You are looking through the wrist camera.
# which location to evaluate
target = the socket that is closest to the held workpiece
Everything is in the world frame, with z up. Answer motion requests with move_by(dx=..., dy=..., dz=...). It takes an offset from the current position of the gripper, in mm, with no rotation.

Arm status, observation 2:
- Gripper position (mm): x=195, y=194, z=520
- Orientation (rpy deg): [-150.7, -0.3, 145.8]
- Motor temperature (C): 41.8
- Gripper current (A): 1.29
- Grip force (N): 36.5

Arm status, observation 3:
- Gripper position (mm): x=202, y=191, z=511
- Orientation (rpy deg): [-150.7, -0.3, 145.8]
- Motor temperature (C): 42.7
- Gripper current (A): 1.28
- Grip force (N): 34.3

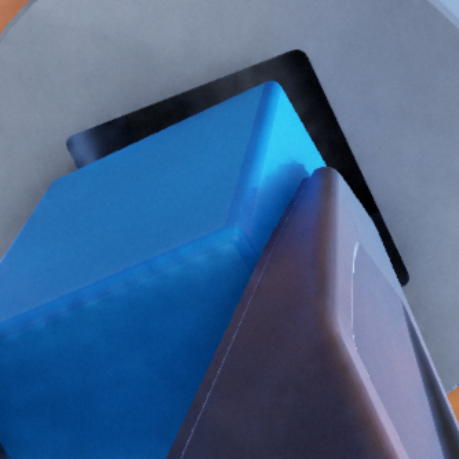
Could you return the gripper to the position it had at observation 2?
move_by(dx=-7, dy=3, dz=9)
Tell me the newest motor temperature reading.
42.7 C
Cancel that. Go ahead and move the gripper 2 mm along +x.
move_by(dx=2, dy=0, dz=0)
